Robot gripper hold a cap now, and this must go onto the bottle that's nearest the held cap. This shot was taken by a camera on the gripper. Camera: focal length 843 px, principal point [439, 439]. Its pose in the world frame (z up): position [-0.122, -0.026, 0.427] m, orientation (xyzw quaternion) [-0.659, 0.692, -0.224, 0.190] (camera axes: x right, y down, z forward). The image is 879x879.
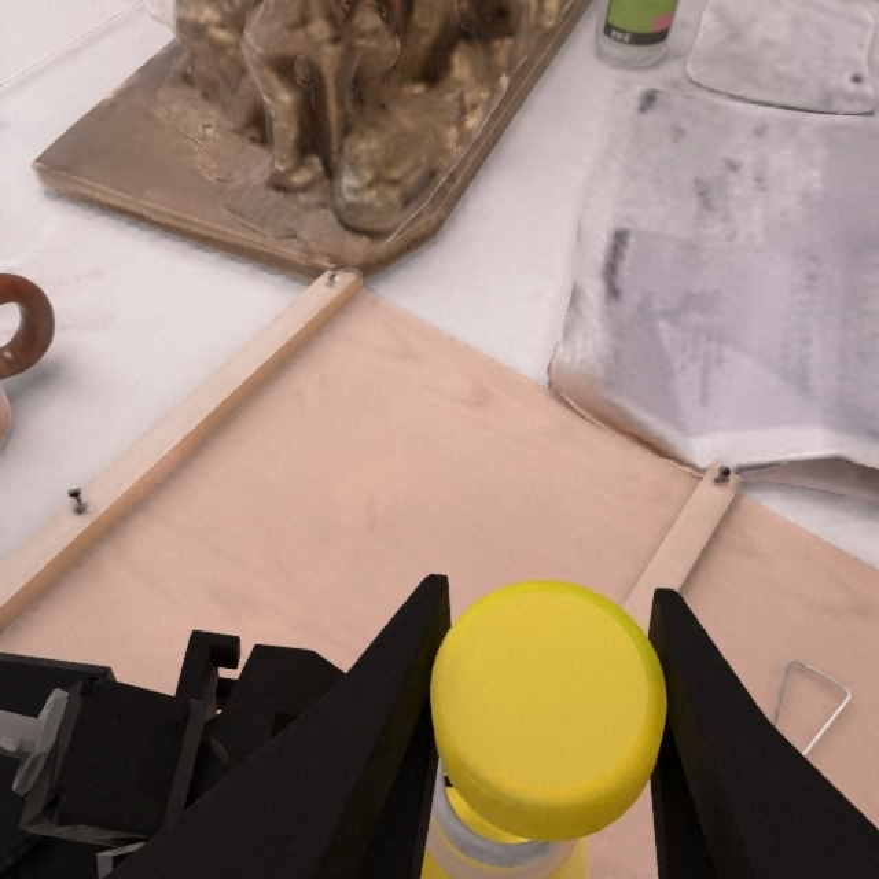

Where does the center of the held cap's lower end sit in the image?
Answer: [544, 723]

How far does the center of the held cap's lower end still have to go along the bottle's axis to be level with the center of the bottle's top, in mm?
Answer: Hard to tell when looking along the axis: probably 26 to 42 mm. A look from the side would settle it.

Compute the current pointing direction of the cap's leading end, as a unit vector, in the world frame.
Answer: [0.00, -0.12, -0.99]

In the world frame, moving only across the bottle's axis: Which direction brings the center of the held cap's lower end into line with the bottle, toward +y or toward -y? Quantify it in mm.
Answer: +y, 3 mm

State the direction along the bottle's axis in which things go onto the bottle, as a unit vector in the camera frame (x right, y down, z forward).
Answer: [-0.03, 0.56, 0.83]

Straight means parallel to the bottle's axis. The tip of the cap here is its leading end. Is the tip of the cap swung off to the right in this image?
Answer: Yes.

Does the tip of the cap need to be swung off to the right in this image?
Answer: No.

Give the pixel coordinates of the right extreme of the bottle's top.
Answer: [581, 773]

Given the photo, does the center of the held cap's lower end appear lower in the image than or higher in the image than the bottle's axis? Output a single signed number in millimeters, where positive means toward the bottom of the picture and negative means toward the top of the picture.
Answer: 0

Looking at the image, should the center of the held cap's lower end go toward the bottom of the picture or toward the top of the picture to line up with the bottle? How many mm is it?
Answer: 0 mm

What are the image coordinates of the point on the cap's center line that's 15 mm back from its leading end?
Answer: [546, 691]

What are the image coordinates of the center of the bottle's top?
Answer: [506, 773]

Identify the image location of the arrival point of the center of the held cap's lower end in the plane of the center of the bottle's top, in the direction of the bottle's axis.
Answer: [522, 770]

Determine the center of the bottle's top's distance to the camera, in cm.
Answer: 15.4 cm

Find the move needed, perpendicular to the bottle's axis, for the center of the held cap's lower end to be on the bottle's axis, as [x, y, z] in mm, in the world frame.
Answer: [-0.3, 2.7, 0.0]

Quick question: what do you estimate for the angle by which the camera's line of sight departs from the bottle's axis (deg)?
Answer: 14°
